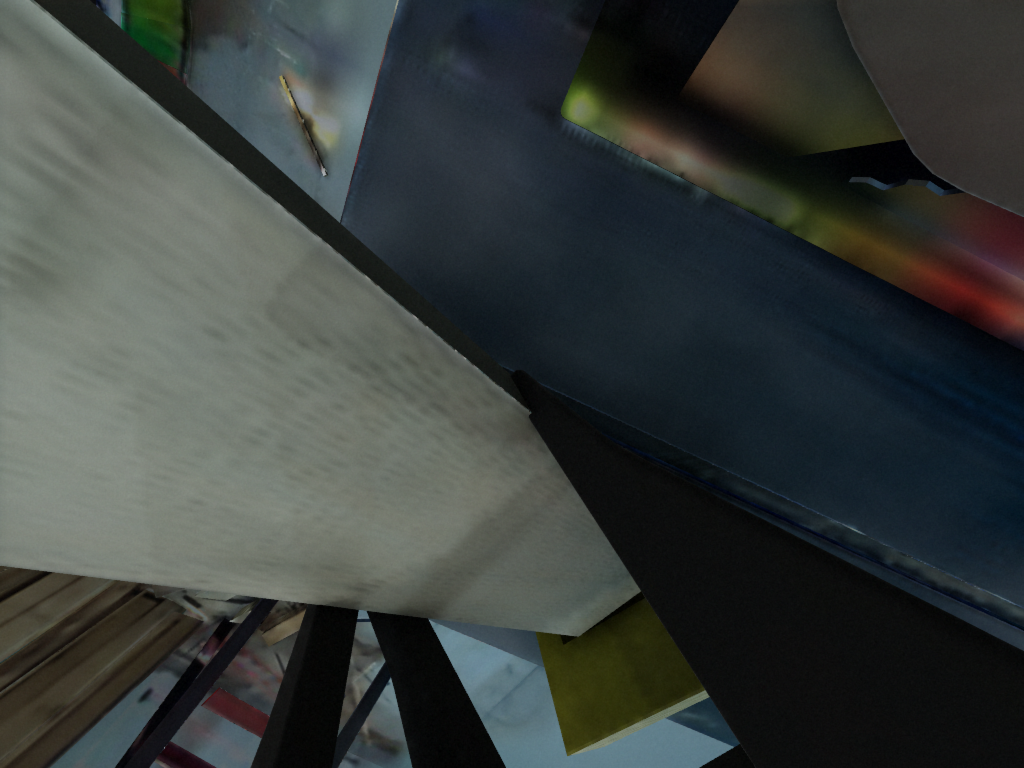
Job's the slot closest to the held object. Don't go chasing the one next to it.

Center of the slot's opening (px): (611, 587)
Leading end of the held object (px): (624, 574)
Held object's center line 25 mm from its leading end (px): (597, 562)
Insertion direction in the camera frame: [0.62, 0.54, 0.57]
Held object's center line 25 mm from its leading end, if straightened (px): (597, 561)
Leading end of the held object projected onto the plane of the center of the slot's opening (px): (629, 576)
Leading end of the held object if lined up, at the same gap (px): (606, 584)
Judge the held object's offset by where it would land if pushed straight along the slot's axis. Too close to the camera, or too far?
Too close.
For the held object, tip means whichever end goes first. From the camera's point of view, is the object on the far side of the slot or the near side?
The near side
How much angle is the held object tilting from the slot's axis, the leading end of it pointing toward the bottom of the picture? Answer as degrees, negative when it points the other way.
-0.9
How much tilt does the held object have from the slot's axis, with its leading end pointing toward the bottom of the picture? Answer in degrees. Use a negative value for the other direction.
-0.9
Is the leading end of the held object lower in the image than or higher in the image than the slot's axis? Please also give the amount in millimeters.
7 mm higher
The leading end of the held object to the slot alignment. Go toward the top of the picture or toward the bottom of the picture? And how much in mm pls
7 mm down
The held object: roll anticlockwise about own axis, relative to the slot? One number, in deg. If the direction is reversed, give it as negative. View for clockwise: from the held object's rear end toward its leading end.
4.7
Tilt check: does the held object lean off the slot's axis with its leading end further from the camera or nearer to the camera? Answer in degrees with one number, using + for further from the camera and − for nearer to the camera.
0.5
